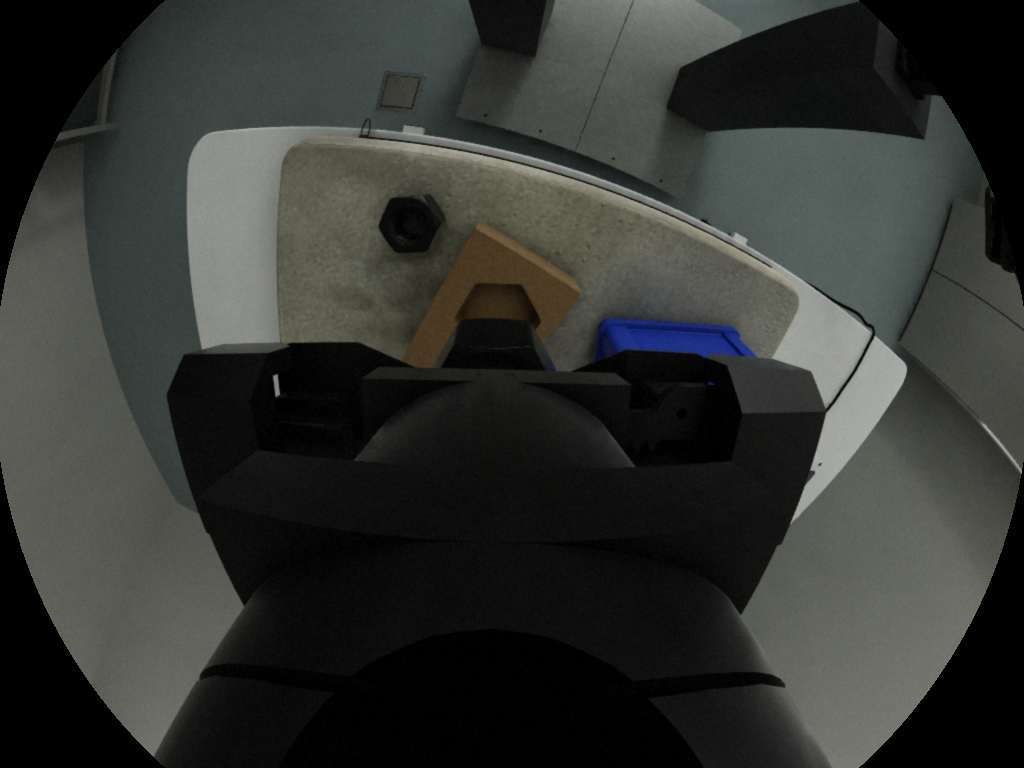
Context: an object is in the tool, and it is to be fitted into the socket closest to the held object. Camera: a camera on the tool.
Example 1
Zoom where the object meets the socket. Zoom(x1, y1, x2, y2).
zoom(370, 200, 630, 460)
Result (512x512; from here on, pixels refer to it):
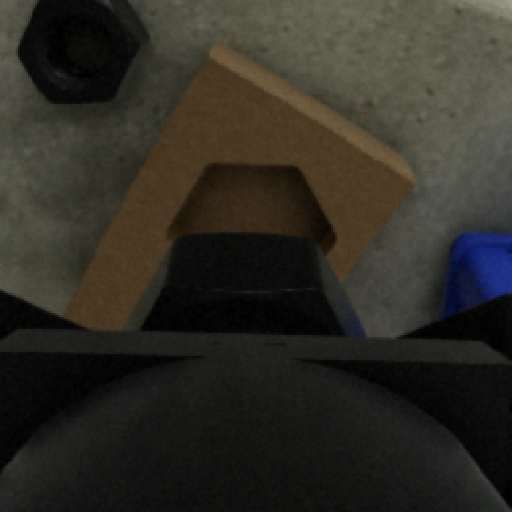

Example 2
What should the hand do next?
Shift the object 15.6 mm away from the camera. Then guide it straight in.
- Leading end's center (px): (244, 328)
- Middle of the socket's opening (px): (251, 236)
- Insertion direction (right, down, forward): [0.01, -0.56, 0.83]
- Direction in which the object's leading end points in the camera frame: [-0.02, -0.58, 0.82]
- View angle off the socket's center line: 24°
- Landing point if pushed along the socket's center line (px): (257, 197)
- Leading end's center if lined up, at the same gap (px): (236, 378)
